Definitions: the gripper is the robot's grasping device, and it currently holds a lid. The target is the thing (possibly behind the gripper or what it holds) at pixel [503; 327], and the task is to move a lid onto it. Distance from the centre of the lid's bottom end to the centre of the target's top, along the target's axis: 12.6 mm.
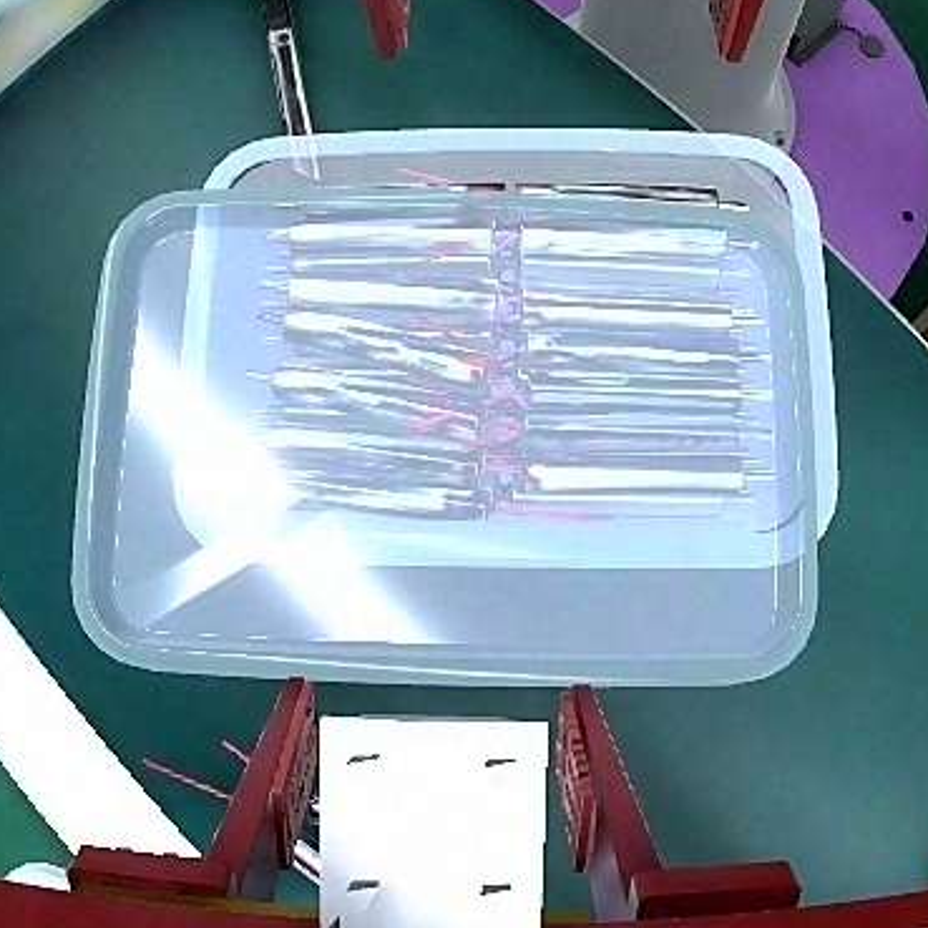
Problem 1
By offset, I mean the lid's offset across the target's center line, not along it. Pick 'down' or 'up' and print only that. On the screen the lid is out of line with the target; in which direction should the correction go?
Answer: up
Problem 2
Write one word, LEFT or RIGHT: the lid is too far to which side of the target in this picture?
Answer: LEFT
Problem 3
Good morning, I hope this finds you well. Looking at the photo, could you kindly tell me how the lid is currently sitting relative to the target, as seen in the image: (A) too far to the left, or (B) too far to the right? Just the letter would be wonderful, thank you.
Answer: A
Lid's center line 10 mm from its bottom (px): (450, 421)
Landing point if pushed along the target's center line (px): (453, 439)
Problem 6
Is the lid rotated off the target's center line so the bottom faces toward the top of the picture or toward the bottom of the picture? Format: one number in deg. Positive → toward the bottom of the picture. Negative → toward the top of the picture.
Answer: 1
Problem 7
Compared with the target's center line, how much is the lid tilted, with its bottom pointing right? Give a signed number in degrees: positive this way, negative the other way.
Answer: -6
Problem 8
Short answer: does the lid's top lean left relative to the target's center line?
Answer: No
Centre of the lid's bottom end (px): (449, 430)
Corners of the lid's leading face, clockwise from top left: (122, 204), (788, 226), (806, 682), (78, 664)
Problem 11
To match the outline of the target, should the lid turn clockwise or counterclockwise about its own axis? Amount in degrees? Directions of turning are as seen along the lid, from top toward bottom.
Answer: 0 degrees
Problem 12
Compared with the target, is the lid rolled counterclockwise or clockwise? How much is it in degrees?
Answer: 0 degrees
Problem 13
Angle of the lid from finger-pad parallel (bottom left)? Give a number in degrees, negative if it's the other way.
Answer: 1
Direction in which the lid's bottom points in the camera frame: [-0.03, 0.14, 0.99]
